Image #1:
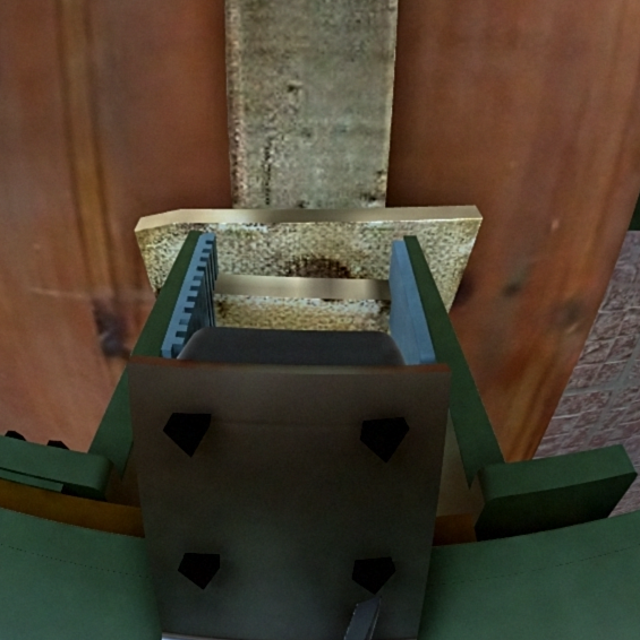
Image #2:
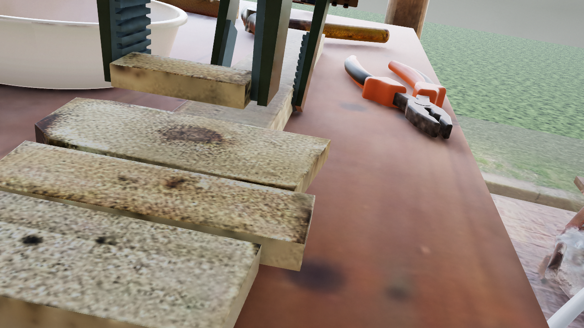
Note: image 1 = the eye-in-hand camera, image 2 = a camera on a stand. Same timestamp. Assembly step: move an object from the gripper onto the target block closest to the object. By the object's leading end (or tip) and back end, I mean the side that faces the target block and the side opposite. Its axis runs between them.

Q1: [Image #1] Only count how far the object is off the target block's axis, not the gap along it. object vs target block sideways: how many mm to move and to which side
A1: 2 mm, right
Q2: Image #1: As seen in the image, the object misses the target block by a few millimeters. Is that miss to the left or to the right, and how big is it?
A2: To the left, 2 mm
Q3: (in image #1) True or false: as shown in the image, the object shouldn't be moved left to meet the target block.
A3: True
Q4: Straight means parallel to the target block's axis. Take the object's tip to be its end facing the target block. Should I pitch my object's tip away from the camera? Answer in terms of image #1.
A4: Yes.
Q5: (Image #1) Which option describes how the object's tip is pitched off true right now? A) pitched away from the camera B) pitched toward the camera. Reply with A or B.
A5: B
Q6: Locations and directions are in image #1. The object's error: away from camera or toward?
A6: Toward the camera.
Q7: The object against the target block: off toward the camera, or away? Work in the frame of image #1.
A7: toward the camera
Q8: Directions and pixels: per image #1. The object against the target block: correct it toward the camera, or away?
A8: away
